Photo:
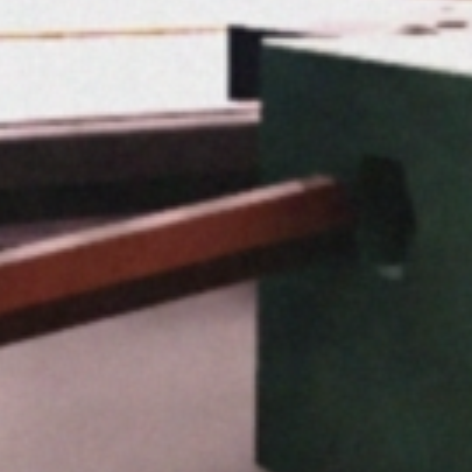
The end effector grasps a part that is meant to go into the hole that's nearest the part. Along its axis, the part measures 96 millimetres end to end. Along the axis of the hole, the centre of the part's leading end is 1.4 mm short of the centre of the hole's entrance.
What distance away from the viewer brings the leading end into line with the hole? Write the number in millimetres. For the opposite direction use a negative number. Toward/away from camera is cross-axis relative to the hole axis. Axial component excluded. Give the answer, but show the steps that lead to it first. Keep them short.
Leading end at (338, 213), hole at (381, 215)
Gap along the axis ≈ 1.4 mm
Pushed straight in, it lands at (353, 212)
Its miss has a component of 27.9 px away from the viewer
Scale that way ≈ 6.53 px/mm
Offset = 27.9 / 6.53 = 4.3 mm
Answer: -4.3
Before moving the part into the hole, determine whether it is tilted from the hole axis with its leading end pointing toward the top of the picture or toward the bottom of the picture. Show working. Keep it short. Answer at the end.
Leading end at (338, 213)
20 mm back along its center line: (115, 269)
If it were straight, that would be at (111, 231)
The difference has a component of 38.3 px toward the bottom of the picture
At about 13.22 px/mm, that's 38.3 / 13.22 = 2.9 mm
Its tail end leans asin(2.9 / 20) = 8° that way, so its leading end points toward the top of the picture
Answer: up
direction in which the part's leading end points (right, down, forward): [0.78, -0.18, 0.59]
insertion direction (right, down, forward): [0.80, -0.04, 0.60]
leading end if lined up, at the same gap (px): (366, 216)
